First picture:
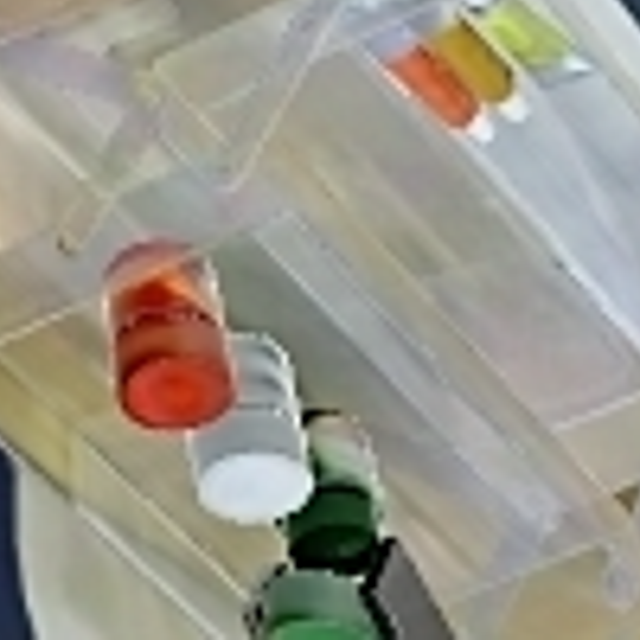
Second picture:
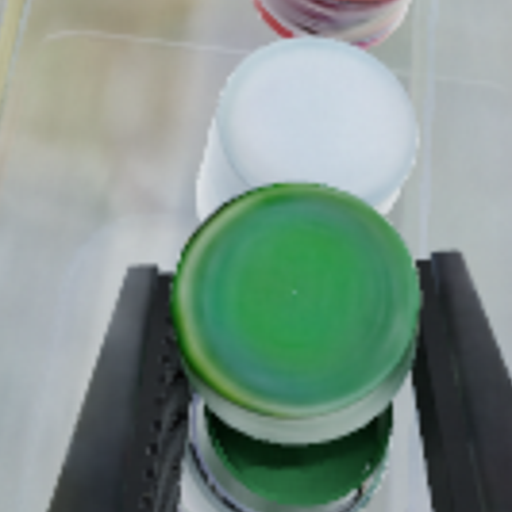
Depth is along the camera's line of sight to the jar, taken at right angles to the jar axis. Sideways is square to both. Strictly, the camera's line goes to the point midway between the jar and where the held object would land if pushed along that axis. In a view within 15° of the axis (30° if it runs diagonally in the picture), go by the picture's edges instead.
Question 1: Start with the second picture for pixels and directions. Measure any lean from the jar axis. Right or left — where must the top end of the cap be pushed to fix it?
It must be pushed to the right.
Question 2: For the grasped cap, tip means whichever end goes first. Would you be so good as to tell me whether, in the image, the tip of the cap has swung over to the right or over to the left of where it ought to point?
It has swung 11° over to the right.
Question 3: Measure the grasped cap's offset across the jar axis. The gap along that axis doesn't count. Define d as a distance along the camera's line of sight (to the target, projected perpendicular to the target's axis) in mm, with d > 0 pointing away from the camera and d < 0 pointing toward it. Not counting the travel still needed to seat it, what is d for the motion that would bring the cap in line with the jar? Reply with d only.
-5
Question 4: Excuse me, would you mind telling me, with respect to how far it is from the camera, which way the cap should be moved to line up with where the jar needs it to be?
Nearer the camera
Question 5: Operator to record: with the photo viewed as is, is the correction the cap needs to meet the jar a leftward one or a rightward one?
Rightward
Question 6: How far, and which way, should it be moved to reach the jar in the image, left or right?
6 mm right
